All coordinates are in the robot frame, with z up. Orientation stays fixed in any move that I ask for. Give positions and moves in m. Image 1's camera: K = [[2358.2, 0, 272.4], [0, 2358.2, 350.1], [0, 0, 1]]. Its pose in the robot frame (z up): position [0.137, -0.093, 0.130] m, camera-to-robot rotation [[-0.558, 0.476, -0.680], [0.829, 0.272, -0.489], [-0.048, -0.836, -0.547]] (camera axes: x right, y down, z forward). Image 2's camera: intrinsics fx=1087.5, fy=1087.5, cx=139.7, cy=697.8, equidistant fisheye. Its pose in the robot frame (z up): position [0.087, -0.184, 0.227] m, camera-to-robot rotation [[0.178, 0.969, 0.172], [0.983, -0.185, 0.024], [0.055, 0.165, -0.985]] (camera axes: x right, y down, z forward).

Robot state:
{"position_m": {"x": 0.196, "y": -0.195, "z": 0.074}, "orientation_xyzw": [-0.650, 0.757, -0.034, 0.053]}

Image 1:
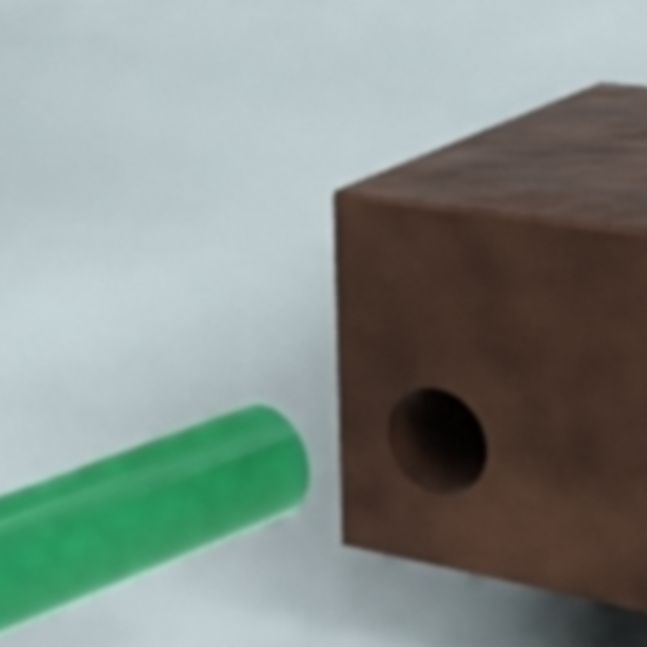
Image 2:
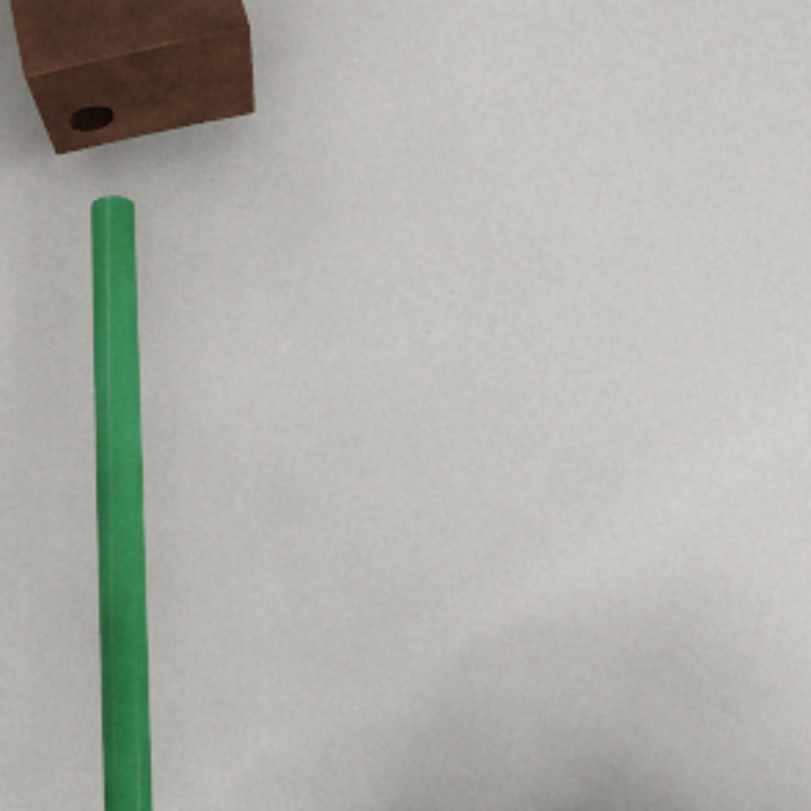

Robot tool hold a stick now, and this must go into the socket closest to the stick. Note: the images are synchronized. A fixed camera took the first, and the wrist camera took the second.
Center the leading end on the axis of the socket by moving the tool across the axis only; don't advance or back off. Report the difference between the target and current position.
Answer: {"x": 0.002, "y": 0.000, "z": -0.006}
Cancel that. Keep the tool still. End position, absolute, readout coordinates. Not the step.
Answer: {"x": 0.196, "y": -0.195, "z": 0.074}
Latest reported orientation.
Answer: [-0.650, 0.757, -0.034, 0.053]
